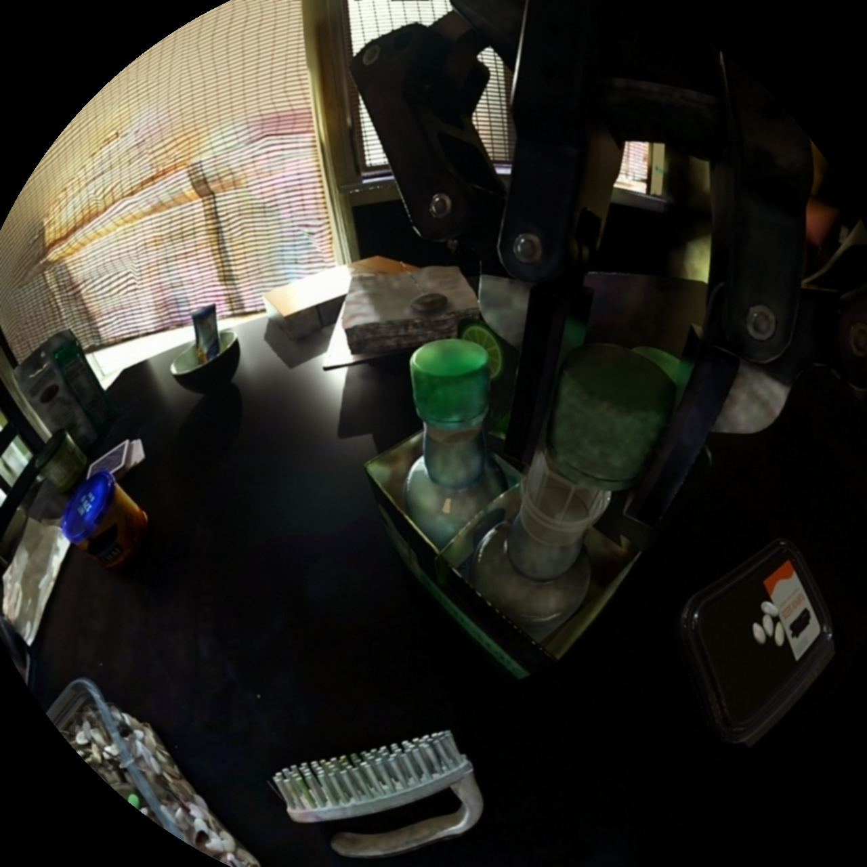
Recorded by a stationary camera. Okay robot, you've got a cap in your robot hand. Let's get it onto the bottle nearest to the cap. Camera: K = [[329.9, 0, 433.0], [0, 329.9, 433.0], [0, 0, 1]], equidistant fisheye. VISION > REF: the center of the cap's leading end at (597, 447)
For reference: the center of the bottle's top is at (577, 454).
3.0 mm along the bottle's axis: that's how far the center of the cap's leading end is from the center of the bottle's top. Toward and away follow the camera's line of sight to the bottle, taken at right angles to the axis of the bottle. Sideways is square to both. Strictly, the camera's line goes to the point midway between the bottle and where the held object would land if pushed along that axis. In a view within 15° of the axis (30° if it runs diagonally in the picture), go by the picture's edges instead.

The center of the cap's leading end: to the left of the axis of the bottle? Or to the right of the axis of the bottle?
right

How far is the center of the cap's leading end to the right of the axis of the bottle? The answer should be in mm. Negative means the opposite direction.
3.9

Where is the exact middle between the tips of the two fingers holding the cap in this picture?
(588, 467)

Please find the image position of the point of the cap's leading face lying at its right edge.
(646, 466)

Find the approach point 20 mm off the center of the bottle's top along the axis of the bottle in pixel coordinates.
(598, 383)

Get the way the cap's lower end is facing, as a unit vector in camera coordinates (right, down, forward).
[0.08, 0.72, 0.69]

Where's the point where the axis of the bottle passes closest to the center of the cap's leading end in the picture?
(580, 445)

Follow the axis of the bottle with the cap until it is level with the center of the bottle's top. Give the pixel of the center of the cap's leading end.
(594, 456)

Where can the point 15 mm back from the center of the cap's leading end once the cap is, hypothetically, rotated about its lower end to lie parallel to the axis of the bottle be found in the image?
(615, 394)

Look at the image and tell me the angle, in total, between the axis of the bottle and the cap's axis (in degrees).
0
